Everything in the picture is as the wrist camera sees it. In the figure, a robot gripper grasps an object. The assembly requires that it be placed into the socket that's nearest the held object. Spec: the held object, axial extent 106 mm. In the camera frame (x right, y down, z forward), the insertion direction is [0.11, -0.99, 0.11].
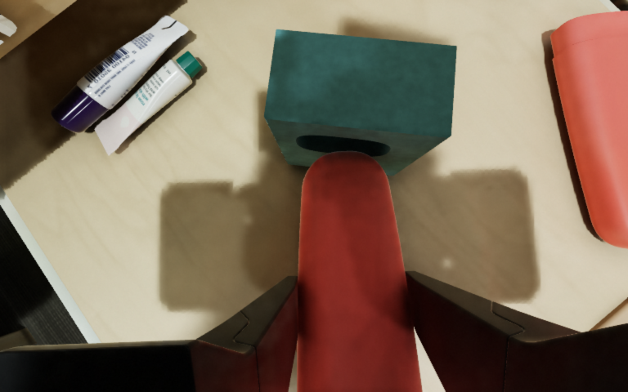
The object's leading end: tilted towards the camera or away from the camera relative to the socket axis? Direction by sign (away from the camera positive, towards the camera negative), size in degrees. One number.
6.6
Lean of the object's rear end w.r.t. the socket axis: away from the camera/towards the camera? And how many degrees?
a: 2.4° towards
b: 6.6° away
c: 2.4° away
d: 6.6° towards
d
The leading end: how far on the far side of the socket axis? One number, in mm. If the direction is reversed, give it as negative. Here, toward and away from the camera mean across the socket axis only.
7.5
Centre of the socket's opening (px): (342, 146)
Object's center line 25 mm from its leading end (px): (346, 214)
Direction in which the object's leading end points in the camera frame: [-0.04, -0.97, 0.23]
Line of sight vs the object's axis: 68.5°
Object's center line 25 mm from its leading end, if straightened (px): (336, 214)
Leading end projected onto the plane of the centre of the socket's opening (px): (342, 152)
